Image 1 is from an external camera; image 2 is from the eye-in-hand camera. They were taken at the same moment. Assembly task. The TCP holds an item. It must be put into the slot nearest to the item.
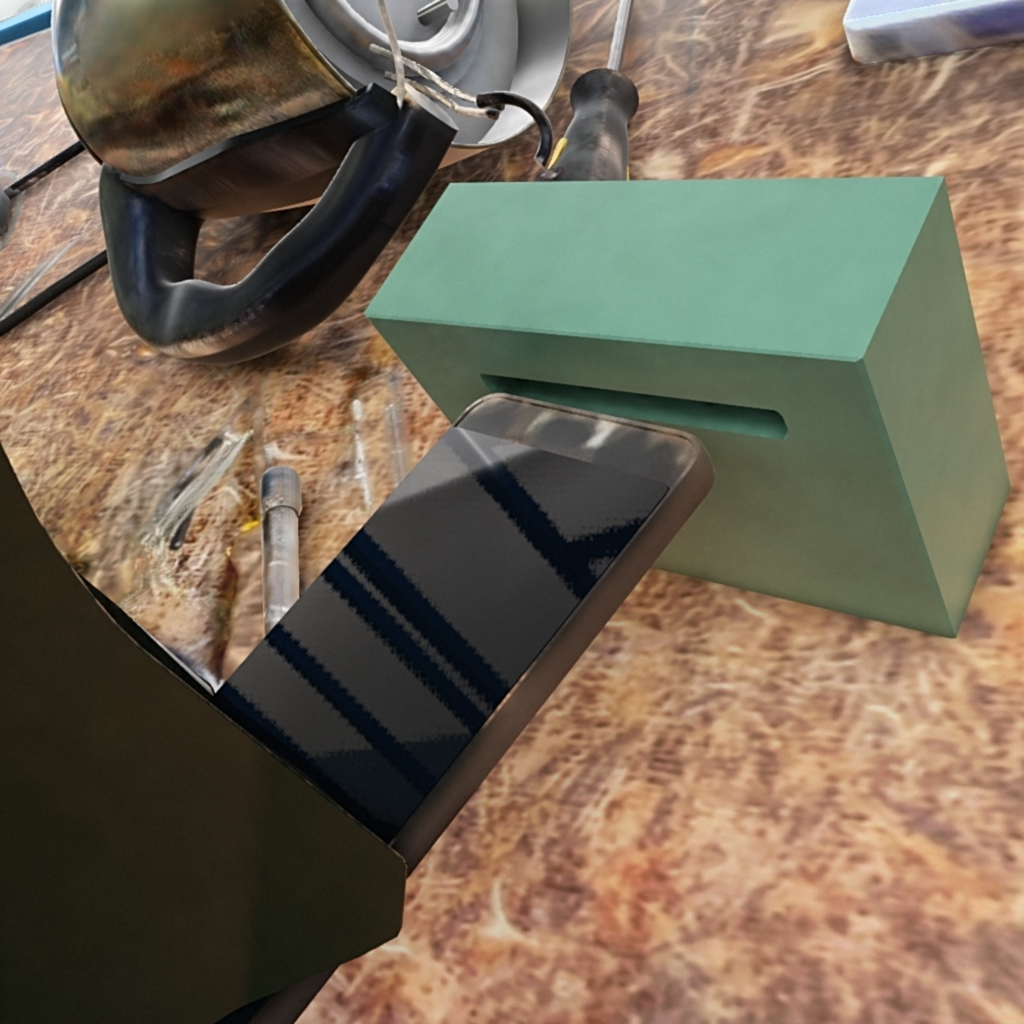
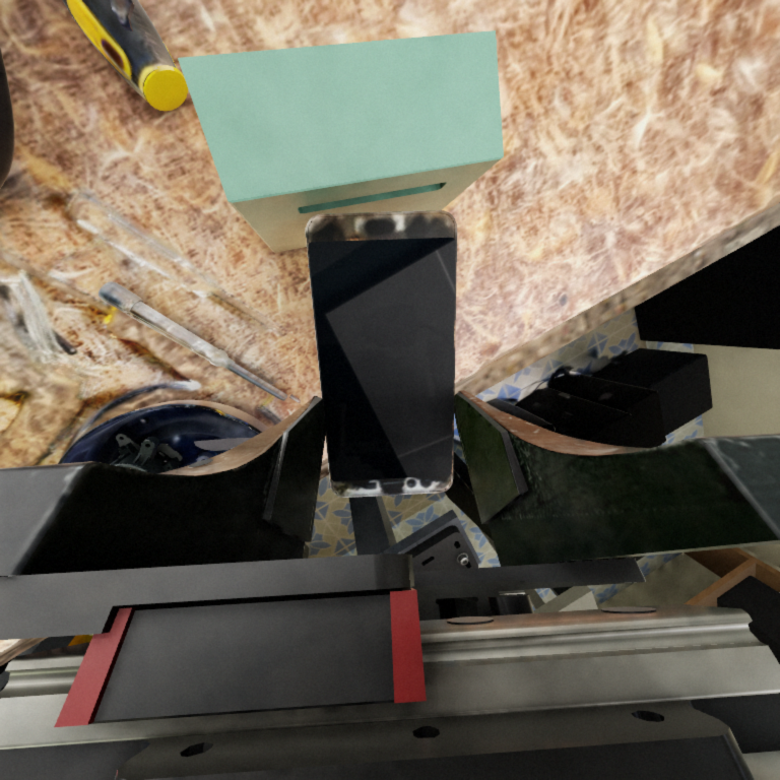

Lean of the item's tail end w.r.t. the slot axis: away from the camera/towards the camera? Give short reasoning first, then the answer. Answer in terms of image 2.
If it were straight, the item would be seen about 76° from end-on
It's seen about 71° from end-on
Its tail end leans 76 - 71 = 5° towards the camera, so its leading end points away from the camera
Answer: towards
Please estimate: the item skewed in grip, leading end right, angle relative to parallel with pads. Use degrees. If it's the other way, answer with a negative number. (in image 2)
0
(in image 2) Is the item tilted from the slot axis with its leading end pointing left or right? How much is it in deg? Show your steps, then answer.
Leading end at (381, 214)
50 mm back along its center line: (385, 323)
If it were straight, that would be at (402, 321)
The difference has a component of 16.6 px left
At about 1.93 px/mm, that's 16.6 / 1.93 = 8.6 mm
Its tail end leans asin(8.6 / 50) = 10° that way, so its leading end points right
Answer: right, 10°
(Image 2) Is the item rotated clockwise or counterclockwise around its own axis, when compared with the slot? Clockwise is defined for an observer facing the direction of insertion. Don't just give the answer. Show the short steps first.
Across its leading end, its midline runs from (312, 216) to (448, 212)
Matched to the slot, that would run from (310, 211) to (444, 217)
So it's rolled about 11° counterclockwise
Answer: counterclockwise
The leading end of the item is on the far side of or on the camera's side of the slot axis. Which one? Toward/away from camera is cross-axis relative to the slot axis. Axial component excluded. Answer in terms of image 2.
camera's side
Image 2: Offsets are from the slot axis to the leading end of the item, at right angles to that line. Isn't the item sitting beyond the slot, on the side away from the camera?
No
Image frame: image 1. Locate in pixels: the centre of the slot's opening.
(622, 404)
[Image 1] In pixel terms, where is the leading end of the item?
(595, 421)
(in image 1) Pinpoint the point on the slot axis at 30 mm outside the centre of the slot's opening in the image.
(557, 525)
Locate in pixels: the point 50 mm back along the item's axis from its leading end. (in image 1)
(433, 614)
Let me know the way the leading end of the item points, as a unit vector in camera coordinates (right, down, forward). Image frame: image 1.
[0.62, -0.74, 0.26]
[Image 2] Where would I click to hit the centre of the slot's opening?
(374, 197)
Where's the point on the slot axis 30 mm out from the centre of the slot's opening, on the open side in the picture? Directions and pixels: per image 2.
(387, 264)
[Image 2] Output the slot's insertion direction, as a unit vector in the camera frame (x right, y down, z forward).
[-0.21, -0.92, -0.32]
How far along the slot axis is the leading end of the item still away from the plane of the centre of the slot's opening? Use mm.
8.6 mm
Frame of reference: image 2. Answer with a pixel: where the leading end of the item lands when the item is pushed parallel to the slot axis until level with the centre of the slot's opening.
(376, 193)
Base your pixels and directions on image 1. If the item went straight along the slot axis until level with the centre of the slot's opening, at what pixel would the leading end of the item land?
(613, 387)
